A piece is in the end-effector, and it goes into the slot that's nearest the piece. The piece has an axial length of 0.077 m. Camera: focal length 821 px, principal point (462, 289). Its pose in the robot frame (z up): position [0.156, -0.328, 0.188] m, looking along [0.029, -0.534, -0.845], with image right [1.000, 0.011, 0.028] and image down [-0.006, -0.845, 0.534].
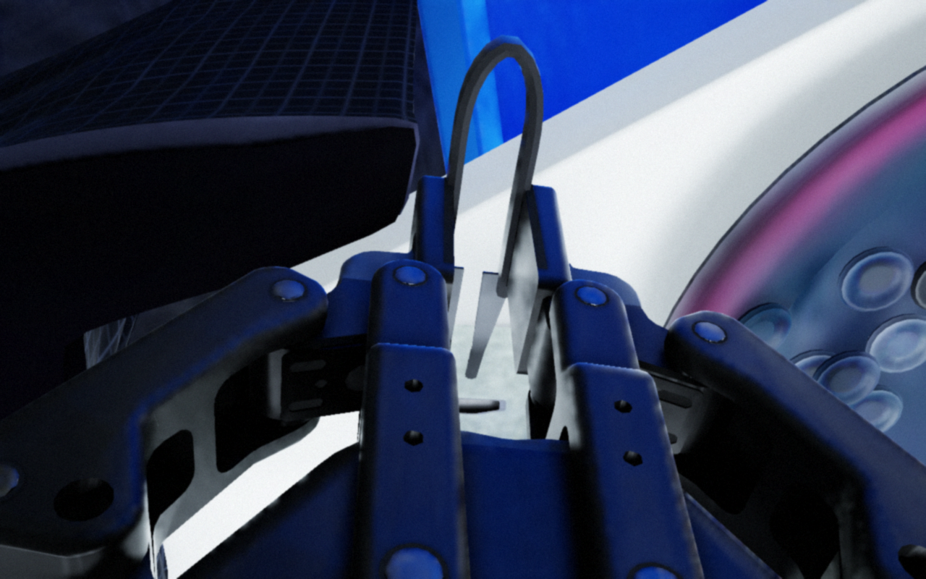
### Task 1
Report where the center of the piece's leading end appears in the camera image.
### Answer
(456, 375)
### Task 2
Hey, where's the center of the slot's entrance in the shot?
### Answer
(463, 406)
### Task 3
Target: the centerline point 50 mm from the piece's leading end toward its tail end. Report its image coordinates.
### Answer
(489, 174)
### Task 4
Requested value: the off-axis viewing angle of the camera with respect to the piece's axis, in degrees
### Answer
55°
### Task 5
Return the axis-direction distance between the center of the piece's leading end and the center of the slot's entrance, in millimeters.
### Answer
10.3 mm
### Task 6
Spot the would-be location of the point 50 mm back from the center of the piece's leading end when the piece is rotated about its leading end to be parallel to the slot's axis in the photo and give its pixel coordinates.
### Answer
(457, 177)
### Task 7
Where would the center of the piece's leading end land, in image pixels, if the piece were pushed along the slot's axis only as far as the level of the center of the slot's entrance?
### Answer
(455, 409)
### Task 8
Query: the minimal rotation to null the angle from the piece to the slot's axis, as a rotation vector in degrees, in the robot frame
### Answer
[3, 0, 7]
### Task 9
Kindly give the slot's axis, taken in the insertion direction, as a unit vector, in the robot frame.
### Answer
[0.00, -1.00, 0.00]
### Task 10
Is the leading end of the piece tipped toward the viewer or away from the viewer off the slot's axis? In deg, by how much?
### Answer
Toward, 3°
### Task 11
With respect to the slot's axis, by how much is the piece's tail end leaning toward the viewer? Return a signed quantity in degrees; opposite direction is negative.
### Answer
-3
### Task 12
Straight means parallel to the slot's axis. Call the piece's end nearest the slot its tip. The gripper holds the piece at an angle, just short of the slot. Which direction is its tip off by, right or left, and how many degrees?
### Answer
Left, 7 degrees
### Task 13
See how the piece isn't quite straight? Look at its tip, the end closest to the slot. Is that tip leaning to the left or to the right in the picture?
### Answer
Left
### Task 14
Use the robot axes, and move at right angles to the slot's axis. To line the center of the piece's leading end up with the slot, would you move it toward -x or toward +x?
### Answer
+x
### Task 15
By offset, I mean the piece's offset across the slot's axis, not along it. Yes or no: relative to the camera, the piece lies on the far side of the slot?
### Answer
No
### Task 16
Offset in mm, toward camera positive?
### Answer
1.4 mm
